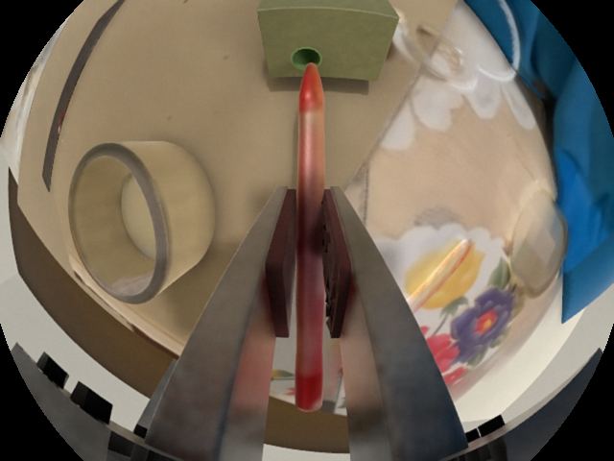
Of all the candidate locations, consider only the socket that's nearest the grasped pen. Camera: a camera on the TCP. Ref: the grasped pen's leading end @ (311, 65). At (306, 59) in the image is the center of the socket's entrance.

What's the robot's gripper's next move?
Swing the grasped pen's back end 8° closer to the camera, pivoting on its leading end. Shift the grasped pen 2.4 mm left and 1.8 mm farther from the camera. Then slide it straight in.
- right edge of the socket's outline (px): (320, 59)
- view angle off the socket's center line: 36°
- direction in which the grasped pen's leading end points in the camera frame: [0.01, -1.00, 0.02]

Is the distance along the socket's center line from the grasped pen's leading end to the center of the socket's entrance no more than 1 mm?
no
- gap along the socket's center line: 8.0 mm
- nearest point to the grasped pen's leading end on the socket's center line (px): (306, 68)
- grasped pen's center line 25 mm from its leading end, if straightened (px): (311, 103)
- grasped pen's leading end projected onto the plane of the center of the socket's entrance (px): (311, 56)
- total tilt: 8°
